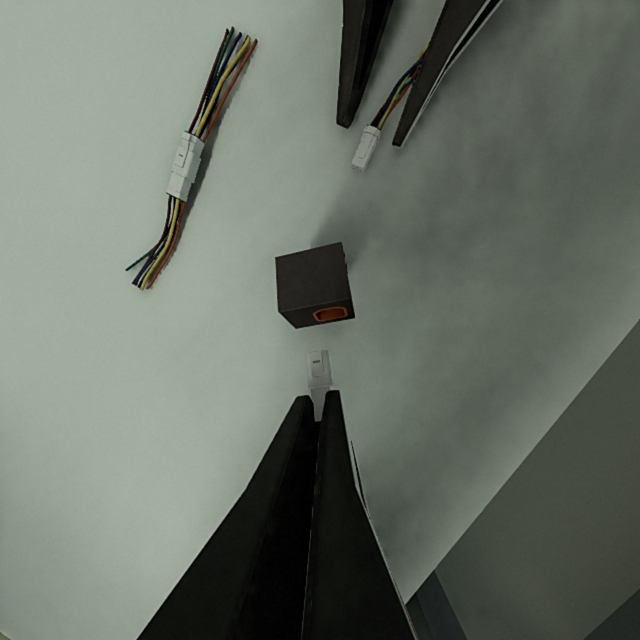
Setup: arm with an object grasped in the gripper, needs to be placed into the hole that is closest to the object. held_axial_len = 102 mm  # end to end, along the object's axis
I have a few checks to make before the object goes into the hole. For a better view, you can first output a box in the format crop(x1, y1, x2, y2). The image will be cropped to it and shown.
crop(260, 290, 390, 420)
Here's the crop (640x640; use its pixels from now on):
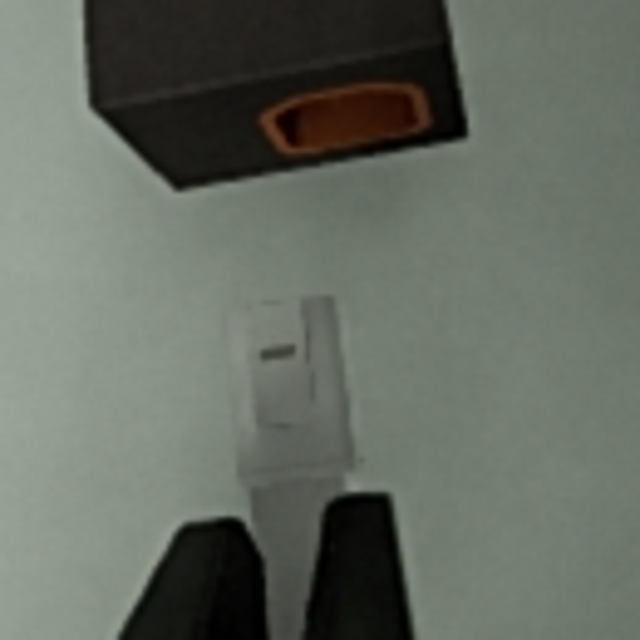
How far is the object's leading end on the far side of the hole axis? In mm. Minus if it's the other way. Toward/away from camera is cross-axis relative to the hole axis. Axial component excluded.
+5.9
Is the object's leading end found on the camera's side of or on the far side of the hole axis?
Far side
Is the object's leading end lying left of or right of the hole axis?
Left
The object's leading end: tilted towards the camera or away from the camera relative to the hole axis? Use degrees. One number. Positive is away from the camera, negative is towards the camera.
-1
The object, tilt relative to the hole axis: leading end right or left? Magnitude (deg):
0°
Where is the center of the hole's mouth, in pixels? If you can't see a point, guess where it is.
(347,121)
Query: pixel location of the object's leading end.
(284,310)
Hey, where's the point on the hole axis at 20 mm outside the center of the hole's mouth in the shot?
(380,353)
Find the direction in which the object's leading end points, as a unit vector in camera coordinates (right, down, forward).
[-0.11, -0.93, 0.34]
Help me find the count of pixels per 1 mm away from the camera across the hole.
4.4
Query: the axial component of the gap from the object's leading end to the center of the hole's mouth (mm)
14.3
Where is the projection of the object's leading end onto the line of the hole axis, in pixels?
(370,283)
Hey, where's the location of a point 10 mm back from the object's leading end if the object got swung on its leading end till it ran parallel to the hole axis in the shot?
(297,428)
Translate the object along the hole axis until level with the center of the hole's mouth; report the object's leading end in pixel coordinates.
(267,156)
